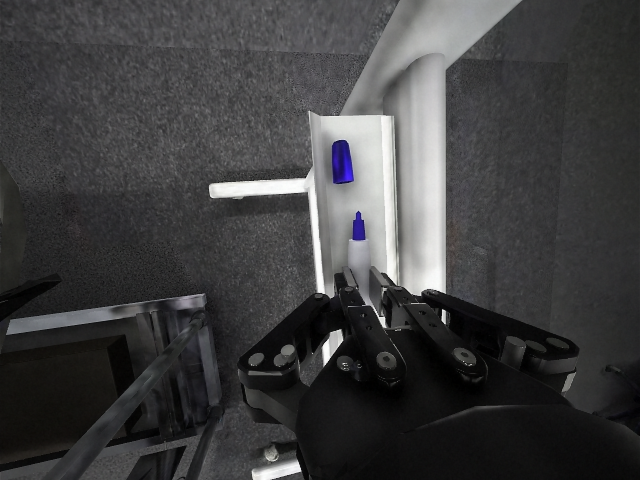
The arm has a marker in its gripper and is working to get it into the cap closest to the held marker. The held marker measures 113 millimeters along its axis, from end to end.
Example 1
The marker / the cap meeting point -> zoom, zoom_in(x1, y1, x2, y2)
zoom_in(280, 150, 400, 270)
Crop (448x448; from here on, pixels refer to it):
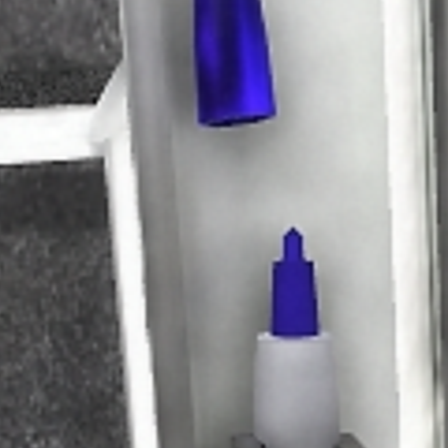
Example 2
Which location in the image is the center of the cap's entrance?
[237, 121]
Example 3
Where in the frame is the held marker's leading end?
[292, 226]
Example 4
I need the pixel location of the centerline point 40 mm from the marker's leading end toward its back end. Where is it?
[296, 420]
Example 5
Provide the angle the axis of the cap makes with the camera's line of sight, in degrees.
83°
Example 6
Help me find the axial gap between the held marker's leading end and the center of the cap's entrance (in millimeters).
21.6 mm
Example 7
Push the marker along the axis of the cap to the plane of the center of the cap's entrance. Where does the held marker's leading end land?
[283, 116]
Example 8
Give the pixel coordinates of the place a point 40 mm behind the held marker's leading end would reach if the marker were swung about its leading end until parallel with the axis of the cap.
[309, 419]
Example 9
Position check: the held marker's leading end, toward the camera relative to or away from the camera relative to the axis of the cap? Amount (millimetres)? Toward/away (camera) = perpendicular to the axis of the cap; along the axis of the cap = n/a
Hard to tell from this view: somewhere between 18.0 mm toward and 7.0 mm away. A closer look or another angle would help.
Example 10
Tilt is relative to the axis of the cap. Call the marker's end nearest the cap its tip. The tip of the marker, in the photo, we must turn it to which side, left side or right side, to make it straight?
left
